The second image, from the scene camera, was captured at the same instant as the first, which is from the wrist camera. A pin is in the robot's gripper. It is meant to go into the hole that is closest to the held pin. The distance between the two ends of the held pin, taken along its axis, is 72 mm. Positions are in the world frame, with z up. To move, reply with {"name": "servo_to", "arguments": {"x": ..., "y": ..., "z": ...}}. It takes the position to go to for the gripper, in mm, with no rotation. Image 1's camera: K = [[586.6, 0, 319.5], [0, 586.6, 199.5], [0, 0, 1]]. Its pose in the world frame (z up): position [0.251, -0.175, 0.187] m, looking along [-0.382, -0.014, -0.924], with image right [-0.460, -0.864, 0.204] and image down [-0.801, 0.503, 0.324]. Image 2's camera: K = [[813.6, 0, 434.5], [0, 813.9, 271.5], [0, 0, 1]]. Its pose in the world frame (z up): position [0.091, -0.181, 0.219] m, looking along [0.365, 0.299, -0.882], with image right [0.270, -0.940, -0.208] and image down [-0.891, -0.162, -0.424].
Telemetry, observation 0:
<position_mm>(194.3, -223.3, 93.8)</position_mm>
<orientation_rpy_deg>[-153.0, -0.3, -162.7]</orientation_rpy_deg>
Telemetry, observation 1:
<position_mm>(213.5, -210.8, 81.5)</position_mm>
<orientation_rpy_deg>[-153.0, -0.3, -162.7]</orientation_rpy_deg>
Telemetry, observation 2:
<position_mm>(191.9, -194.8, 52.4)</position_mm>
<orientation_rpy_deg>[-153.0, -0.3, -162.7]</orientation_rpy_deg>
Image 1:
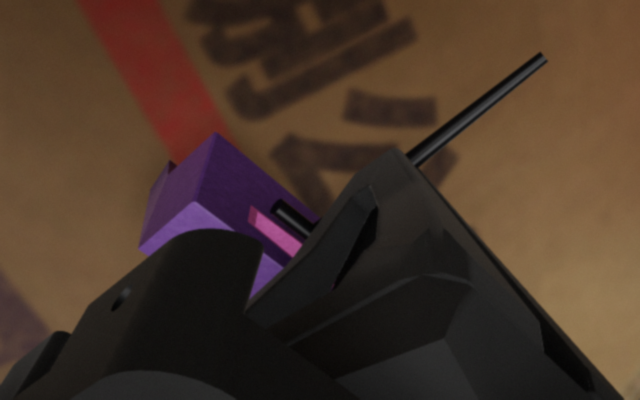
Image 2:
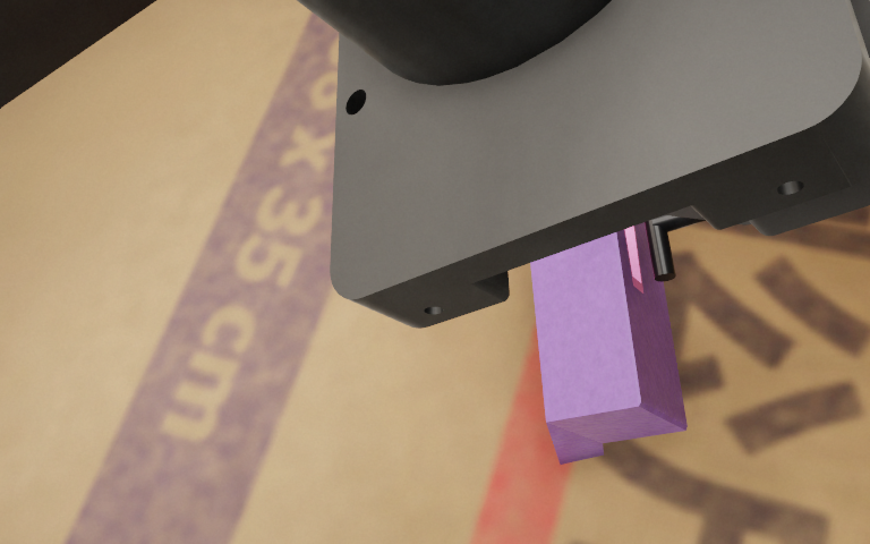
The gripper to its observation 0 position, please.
{"name": "servo_to", "arguments": {"x": 194.3, "y": -223.3, "z": 93.8}}
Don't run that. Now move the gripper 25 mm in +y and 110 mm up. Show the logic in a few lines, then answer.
Now at (191.9, -194.8, 52.4)
Move by (0.0, 25.0, 110.0)
x: 191.9 + 0.0 = 191.9
y: -194.8 + 25.0 = -169.8
z: 52.4 + 110.0 = 162.4
Answer: {"name": "servo_to", "arguments": {"x": 191.9, "y": -169.8, "z": 162.4}}
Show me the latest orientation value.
[-153.0, -0.3, -162.7]
